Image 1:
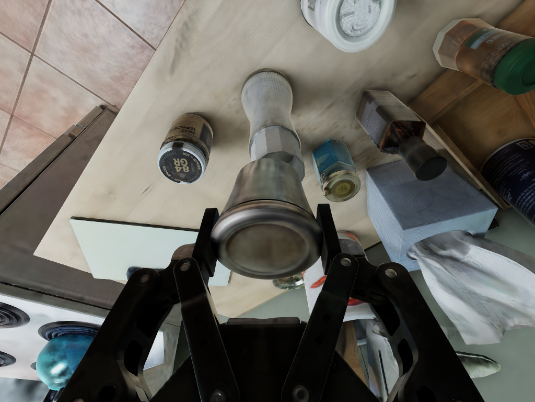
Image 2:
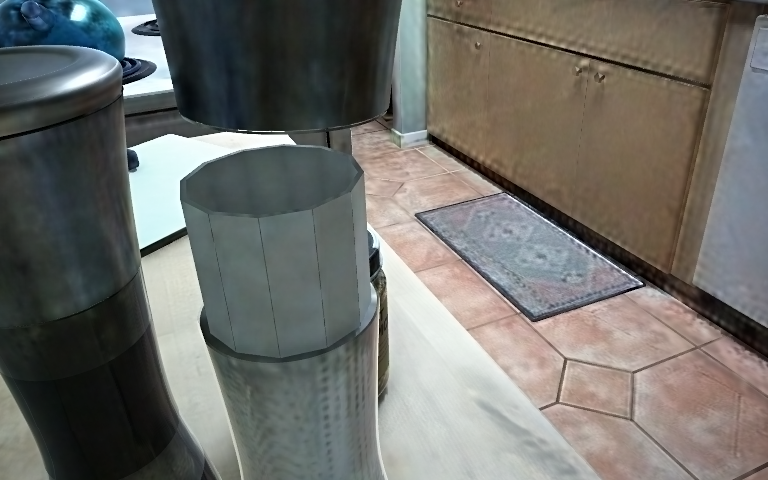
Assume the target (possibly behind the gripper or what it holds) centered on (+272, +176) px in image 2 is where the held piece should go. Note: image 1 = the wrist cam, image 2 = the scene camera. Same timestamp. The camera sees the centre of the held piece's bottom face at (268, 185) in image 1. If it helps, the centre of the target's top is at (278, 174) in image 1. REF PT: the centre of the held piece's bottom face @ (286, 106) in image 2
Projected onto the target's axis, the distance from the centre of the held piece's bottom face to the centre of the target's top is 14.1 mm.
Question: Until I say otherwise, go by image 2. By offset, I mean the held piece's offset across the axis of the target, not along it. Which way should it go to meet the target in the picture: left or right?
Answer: Left
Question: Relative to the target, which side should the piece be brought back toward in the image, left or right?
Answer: Left
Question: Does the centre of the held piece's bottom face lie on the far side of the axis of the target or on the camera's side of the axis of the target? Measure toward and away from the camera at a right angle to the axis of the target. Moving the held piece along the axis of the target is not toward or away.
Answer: far side
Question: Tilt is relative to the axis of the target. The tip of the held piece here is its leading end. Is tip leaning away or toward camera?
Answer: toward
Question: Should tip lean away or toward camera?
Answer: away
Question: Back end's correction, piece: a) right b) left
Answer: b
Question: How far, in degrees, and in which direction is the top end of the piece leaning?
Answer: 4° to the right
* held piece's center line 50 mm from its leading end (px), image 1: (267, 236)
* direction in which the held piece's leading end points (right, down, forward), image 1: [0.02, -0.66, 0.75]
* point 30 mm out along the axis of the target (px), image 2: (253, 44)
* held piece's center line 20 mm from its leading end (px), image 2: (281, 15)
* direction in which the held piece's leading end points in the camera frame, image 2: [-0.02, 0.90, 0.44]
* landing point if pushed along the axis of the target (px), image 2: (293, 162)
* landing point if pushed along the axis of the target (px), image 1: (267, 174)
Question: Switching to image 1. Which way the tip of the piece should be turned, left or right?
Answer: It should be turned to the left.
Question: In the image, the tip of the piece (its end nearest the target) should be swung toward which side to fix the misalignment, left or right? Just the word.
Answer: left
